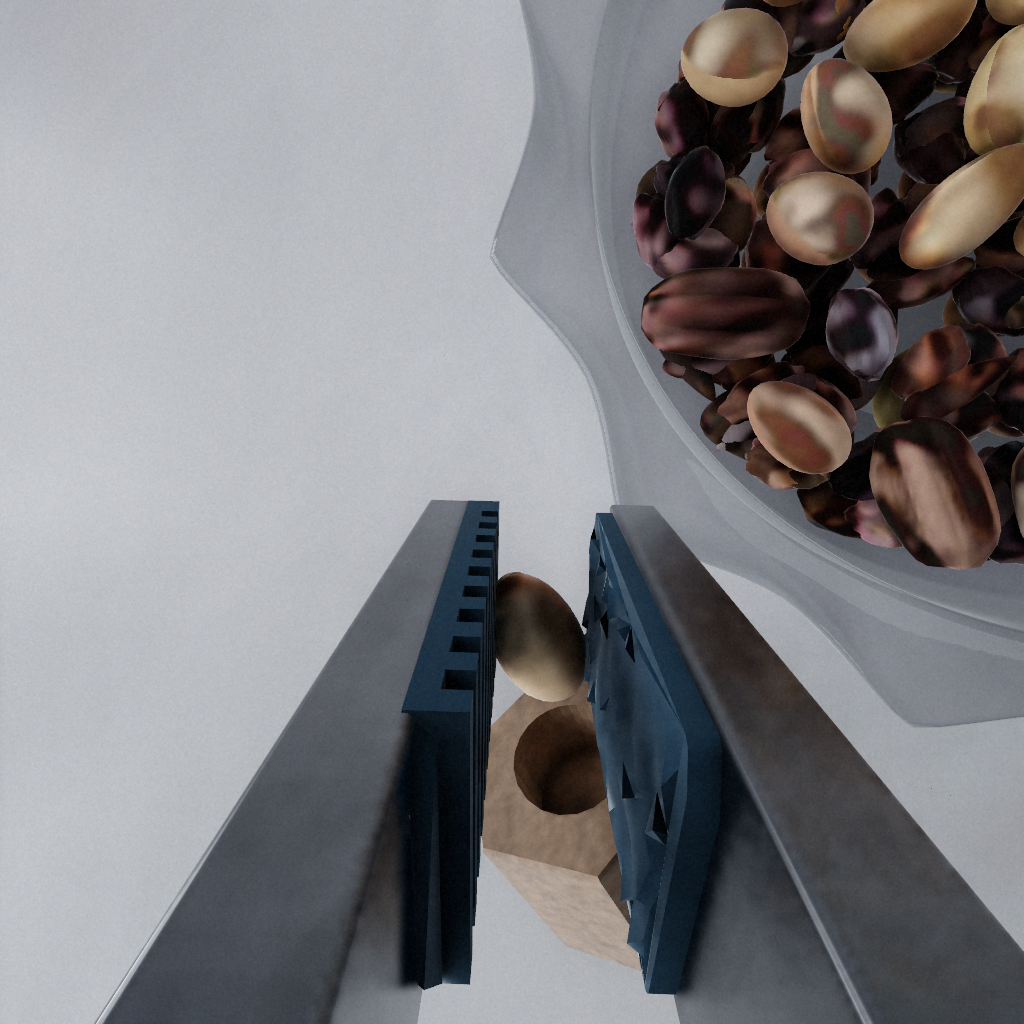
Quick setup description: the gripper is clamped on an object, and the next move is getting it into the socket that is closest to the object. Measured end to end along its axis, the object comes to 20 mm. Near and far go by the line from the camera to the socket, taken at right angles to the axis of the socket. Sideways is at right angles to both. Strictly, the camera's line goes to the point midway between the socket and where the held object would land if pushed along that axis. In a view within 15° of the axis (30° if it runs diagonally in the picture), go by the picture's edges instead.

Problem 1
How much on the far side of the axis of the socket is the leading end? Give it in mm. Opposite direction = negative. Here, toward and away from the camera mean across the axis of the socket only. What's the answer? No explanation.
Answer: 1.9

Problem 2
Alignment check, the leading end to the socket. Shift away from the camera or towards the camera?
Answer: towards

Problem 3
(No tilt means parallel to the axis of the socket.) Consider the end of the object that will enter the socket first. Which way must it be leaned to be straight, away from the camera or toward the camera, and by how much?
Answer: Away from the camera, 7°

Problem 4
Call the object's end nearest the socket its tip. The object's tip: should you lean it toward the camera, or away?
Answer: away

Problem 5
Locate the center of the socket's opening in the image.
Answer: [566, 755]

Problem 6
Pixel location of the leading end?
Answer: [560, 690]

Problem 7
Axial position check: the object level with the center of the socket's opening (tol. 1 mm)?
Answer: no

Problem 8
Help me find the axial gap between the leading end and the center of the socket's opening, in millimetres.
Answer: 10.3 mm

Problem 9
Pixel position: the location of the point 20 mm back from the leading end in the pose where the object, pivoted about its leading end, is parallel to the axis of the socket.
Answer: [507, 592]

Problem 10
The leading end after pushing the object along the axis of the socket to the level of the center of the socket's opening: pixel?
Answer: [583, 731]
